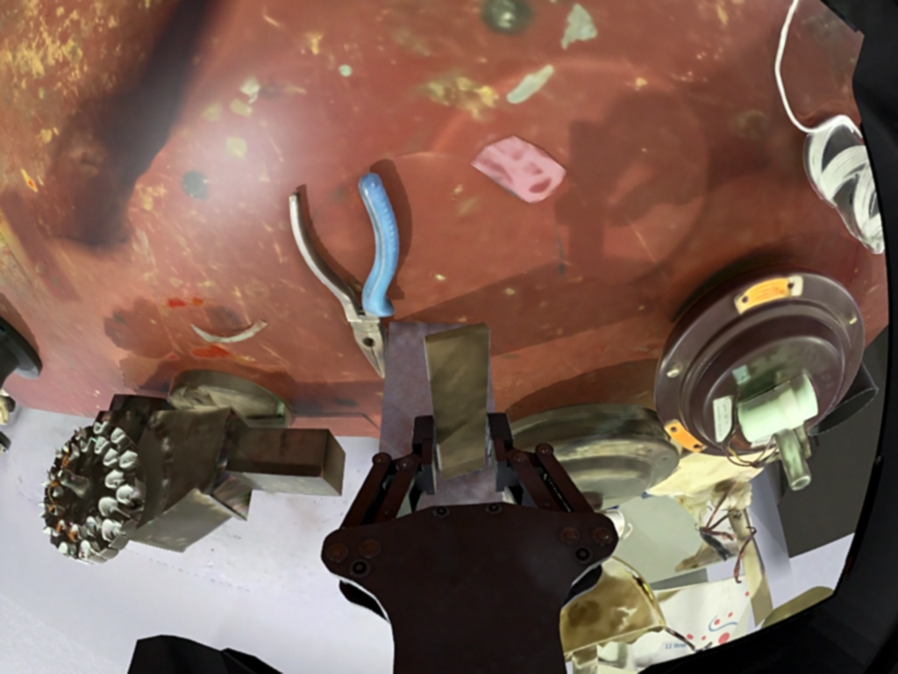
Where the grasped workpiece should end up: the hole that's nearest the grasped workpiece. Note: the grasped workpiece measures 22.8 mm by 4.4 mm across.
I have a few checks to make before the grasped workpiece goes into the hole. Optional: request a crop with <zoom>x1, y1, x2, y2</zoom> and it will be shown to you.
<zoom>380, 350, 550, 520</zoom>
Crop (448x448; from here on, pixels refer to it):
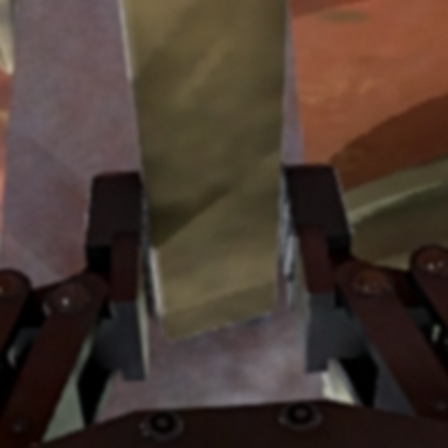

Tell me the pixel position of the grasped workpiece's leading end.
(218, 319)

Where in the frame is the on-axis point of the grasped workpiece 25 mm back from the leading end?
(215, 252)

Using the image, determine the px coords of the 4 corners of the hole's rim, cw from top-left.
(154, 300), (269, 300), (271, 325), (154, 326)

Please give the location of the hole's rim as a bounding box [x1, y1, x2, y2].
[154, 300, 271, 326]

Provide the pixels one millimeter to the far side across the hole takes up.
4.5

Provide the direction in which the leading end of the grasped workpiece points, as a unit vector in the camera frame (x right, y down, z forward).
[0.04, 0.75, 0.66]

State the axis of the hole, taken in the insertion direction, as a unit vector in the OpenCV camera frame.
[-0.07, 0.62, 0.78]

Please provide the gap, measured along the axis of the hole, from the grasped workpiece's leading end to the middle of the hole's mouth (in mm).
8.6 mm

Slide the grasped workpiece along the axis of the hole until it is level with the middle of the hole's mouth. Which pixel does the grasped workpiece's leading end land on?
(213, 333)

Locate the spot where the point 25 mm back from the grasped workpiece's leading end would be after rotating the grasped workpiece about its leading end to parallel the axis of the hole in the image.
(232, 273)

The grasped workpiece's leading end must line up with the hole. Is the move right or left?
Left

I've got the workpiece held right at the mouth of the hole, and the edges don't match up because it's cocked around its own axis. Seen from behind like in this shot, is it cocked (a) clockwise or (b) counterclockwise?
b

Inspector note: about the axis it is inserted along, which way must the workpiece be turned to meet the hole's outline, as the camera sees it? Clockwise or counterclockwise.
clockwise

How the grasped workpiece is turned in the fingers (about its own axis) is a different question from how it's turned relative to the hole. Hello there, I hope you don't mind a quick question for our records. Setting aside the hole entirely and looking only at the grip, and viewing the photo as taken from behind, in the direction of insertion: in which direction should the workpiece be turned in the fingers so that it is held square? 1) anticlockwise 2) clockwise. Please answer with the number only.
2

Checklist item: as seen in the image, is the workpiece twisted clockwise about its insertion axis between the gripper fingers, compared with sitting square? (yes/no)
No

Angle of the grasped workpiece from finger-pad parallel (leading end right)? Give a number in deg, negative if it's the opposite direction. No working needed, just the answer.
1

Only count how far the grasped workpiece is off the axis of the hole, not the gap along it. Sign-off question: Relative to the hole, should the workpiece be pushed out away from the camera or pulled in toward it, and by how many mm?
Out away from the camera, 4.0 mm

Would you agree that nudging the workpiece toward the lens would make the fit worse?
Yes

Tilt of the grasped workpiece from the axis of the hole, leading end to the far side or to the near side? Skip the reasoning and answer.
Near side

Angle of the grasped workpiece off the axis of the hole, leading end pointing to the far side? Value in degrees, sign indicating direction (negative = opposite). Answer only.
-8

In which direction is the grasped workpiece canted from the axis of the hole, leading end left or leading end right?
Right
